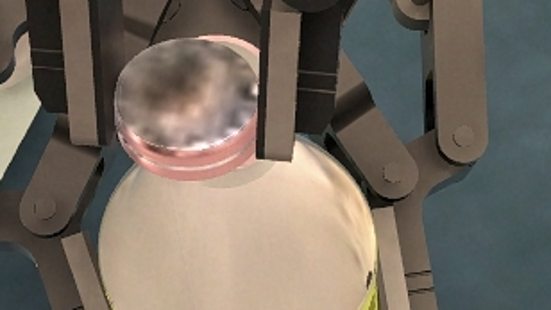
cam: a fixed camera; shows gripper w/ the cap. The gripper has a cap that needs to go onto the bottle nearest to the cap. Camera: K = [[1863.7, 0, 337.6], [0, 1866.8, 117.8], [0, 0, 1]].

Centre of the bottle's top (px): (214, 84)
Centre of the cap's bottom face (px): (191, 120)
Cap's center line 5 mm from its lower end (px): (190, 104)
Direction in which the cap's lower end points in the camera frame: [-0.04, 0.60, 0.80]
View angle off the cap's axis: 37.0°
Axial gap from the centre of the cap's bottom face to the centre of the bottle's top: 10.6 mm
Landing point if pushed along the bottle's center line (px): (193, 150)

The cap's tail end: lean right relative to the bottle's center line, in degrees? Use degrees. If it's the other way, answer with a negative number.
0.9

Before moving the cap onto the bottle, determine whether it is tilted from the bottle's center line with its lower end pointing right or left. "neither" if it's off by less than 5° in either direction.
neither

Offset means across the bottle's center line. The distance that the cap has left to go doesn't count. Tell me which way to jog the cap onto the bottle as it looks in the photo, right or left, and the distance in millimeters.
Right, 5.0 millimeters

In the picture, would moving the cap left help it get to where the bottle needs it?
No

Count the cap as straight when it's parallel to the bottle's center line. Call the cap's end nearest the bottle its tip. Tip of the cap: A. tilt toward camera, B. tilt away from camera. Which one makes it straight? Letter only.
B

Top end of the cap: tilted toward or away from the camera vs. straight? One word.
away

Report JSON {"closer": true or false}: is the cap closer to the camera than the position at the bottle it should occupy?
{"closer": true}

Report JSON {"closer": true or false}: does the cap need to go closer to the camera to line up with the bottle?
{"closer": false}
